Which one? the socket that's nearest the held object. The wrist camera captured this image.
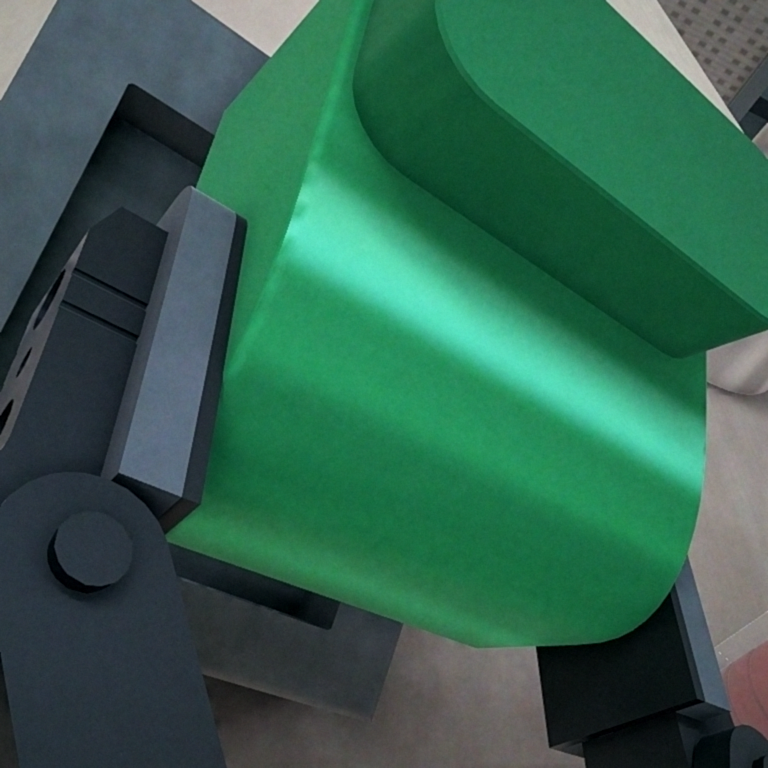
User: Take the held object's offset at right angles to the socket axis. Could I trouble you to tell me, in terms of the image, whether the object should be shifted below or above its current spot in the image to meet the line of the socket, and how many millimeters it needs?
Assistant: Above, 4.6 mm
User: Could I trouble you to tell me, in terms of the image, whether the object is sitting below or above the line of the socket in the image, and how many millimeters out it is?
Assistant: Below, 4.6 mm
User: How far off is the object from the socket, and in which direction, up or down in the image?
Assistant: 4.6 mm down
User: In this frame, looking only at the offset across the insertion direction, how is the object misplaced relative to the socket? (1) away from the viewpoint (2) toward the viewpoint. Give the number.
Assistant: 1
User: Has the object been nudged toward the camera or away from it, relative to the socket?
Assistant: Away from it
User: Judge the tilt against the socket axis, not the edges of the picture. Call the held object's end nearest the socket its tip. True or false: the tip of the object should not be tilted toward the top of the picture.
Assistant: False
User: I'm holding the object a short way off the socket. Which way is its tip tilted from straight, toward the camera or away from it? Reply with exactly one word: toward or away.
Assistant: toward
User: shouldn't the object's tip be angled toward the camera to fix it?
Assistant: no
